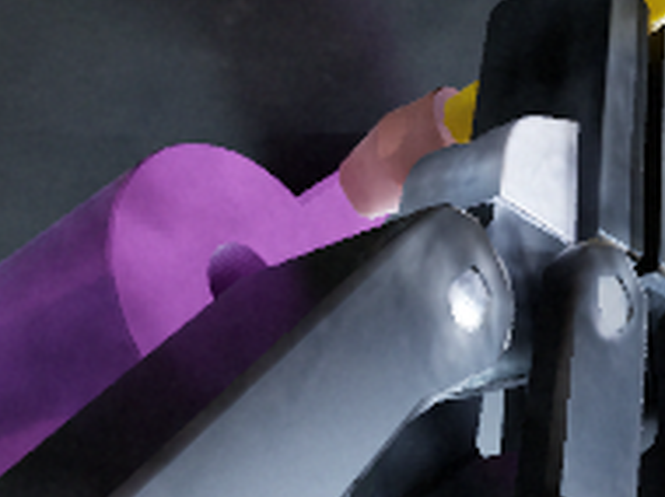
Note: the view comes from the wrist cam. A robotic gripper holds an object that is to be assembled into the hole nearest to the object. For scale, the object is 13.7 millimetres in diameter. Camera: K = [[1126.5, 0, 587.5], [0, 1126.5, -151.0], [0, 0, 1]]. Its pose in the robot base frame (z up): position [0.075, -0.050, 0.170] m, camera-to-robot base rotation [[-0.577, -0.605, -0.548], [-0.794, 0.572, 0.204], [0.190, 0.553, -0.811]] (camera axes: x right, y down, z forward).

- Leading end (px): (351, 194)
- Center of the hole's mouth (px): (245, 288)
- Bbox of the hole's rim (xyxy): [207, 242, 281, 337]
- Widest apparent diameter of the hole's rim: 101 px
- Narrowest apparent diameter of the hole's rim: 65 px
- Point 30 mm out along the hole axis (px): (399, 185)
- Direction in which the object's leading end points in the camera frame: [-0.76, 0.55, 0.36]
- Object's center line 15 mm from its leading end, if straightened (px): (431, 140)
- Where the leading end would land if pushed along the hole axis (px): (234, 273)
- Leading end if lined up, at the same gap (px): (363, 210)
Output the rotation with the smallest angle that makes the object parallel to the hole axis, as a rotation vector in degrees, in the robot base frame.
[8, 0, -5]
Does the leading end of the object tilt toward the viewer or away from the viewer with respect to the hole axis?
Away
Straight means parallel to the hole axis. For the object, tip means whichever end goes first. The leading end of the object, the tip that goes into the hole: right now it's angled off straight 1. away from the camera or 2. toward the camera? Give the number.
1
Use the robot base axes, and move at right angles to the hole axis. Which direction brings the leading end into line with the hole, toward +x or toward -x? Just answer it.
-x
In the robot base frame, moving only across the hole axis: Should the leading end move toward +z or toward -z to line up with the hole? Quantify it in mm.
+z, 1.5 mm
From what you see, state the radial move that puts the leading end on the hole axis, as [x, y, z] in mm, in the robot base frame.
[-2.3, 0.0, 1.5]
